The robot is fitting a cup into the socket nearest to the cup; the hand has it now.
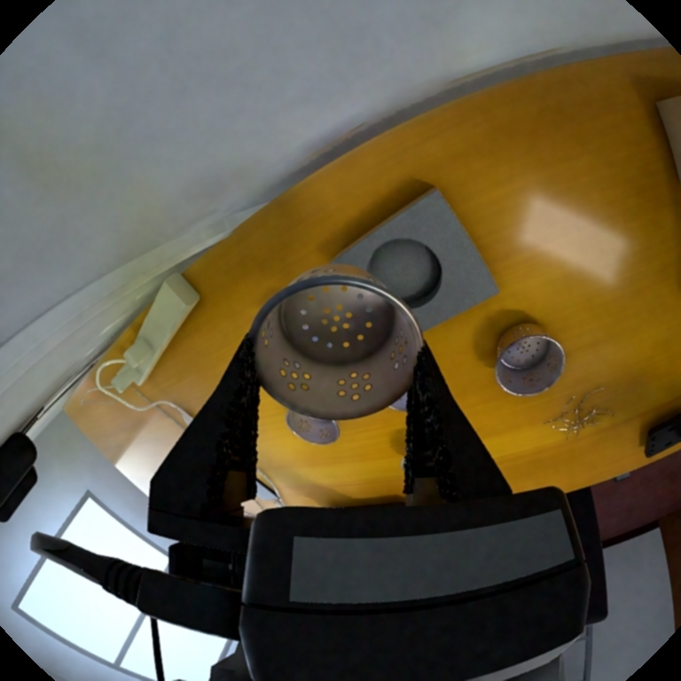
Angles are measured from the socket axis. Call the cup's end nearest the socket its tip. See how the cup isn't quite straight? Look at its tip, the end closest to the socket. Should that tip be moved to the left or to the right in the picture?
Right

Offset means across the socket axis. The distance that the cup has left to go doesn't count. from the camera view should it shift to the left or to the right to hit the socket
to the right

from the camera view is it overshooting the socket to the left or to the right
to the left

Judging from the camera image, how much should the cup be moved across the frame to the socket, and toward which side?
29.7 mm toward the right

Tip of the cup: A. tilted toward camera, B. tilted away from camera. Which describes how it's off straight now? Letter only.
B

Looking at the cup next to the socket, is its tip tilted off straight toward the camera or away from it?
Its tip is tilted off away from the camera.

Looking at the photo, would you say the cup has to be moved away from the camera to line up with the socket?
Yes

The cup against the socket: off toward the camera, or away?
toward the camera
